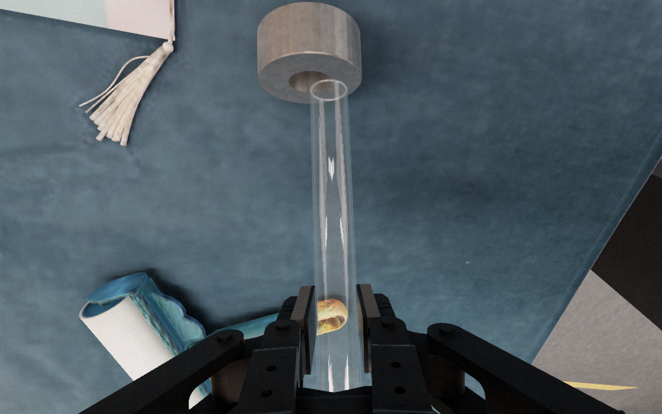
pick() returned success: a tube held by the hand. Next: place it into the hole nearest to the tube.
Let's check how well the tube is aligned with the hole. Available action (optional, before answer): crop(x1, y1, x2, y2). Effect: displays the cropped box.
crop(210, 20, 420, 230)
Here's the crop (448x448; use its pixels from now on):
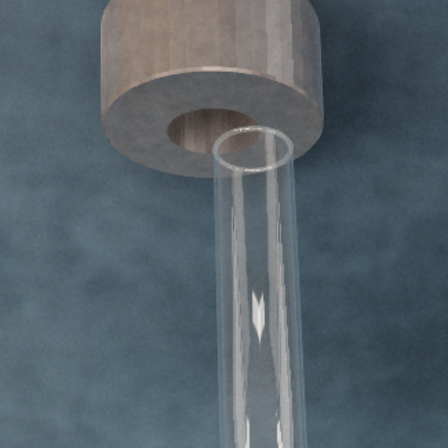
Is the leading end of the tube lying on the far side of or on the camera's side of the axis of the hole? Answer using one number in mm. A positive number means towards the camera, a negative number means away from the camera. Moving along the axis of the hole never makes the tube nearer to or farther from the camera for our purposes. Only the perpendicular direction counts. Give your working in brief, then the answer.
Leading end at [252, 148], hole at [213, 132]
Gap along the axis ≈ 3.6 mm
Pushed straight in, it lands at [252, 134]
Its miss has a component of 2.5 px away from the camera
Scale that way ≈ 1.93 px/mm
Offset = 2.5 / 1.93 = 1.3 mm
So: -1.3
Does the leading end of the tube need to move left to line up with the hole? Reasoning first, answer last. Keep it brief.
Leading end at [252, 148], hole at [213, 132]
Gap along the axis ≈ 3.6 mm
Pushed straight in, it lands at [252, 134]
Its miss has a component of 38.6 px right
Scale that way ≈ 3.99 px/mm
Offset = 38.6 / 3.99 = 9.7 mm
So: yes
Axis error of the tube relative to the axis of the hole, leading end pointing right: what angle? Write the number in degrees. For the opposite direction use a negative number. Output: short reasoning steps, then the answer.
Leading end at [252, 148]
50 mm back along its center line: [259, 340]
If it were straight, that would be at [259, 344]
The difference has a component of 0.2 px right
At about 4.16 px/mm, that's 0.2 / 4.16 = 0.0 mm
Its tail end leans asin(0.0 / 50) = 0° that way
So: 0
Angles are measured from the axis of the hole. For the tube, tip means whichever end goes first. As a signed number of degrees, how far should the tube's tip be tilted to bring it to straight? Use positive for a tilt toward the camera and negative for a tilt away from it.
+6°
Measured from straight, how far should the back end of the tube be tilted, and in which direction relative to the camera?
6°, away from the camera
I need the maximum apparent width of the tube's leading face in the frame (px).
80 px
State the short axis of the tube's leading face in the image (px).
45 px
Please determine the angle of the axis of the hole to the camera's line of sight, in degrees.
63 deg
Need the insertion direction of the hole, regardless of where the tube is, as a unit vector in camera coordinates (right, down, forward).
[-0.03, -0.99, 0.10]
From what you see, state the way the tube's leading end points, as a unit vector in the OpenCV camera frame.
[-0.03, -0.98, 0.19]
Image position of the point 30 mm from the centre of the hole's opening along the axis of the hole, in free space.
[216, 249]
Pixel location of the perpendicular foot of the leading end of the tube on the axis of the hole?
[214, 146]
